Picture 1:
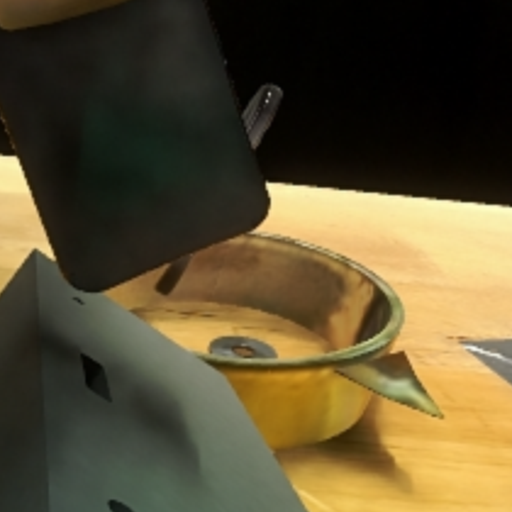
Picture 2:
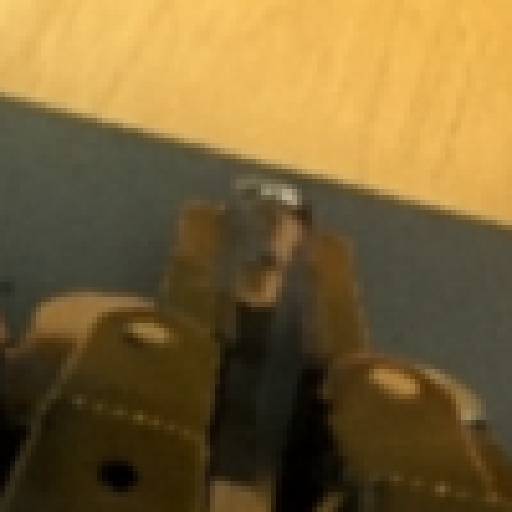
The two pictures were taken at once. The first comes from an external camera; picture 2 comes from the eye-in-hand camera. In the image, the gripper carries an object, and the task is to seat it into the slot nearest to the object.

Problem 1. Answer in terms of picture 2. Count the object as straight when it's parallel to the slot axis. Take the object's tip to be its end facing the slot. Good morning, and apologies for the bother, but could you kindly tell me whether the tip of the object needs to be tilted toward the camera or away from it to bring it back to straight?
Toward

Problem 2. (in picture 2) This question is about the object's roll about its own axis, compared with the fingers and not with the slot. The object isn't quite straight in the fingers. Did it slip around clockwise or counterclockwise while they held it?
It slipped around clockwise, 10.1 degrees.

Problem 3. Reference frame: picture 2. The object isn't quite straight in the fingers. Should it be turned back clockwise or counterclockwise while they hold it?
It should be turned back counterclockwise, 10.1 degrees.

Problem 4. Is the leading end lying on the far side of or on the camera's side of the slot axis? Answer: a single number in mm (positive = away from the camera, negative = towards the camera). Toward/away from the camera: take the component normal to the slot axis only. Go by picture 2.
-0.2
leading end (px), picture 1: x=158, y=289
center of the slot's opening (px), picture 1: x=95, y=376
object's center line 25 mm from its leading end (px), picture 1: x=270, y=93
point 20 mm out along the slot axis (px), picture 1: x=202, y=233
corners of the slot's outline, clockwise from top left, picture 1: x=79, y=350, x=103, y=366, x=112, y=404, x=86, y=387
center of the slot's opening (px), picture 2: x=225, y=344
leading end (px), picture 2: x=241, y=294
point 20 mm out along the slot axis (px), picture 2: x=252, y=255
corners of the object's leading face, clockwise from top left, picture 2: x=212, y=276, x=275, y=301, x=270, y=313, x=208, y=288
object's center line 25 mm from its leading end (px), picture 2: x=277, y=193
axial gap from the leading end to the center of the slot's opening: 12.0 mm
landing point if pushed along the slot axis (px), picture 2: x=225, y=346
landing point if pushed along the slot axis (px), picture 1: x=94, y=375
